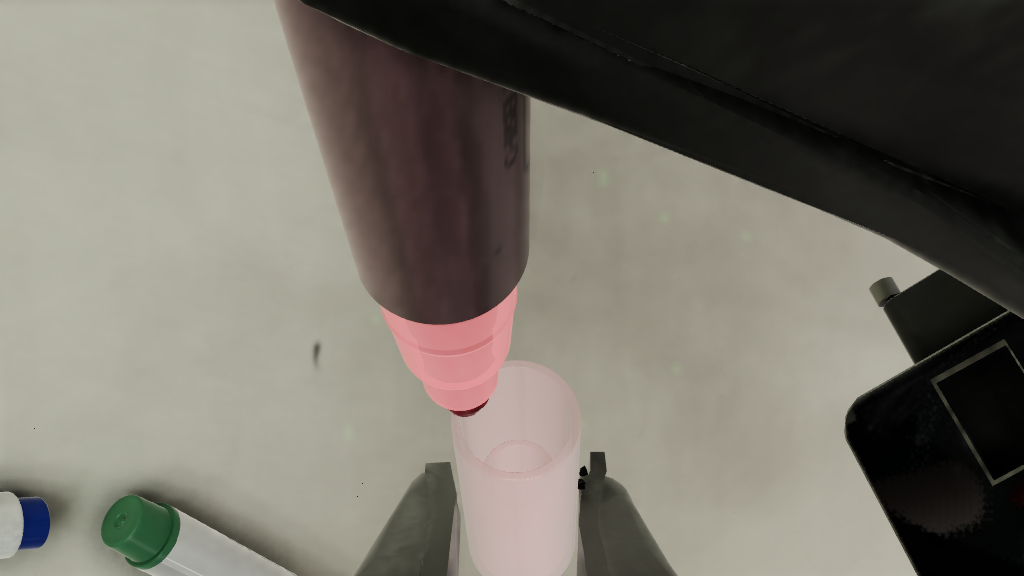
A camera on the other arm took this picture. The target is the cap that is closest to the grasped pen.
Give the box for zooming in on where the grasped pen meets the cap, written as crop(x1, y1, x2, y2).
crop(340, 146, 770, 576)
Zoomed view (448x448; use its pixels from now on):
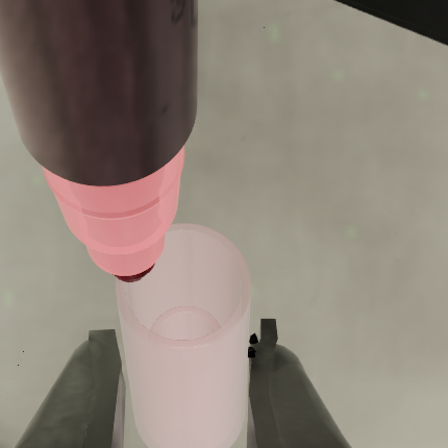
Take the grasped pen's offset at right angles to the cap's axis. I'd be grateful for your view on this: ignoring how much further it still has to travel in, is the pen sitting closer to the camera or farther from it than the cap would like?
closer
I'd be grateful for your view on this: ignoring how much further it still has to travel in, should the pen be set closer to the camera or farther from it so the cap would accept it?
farther
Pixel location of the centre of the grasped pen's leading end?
[134, 271]
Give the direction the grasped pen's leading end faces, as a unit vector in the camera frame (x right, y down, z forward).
[0.02, 0.47, 0.88]
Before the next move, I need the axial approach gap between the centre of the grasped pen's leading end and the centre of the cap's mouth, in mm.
14.1
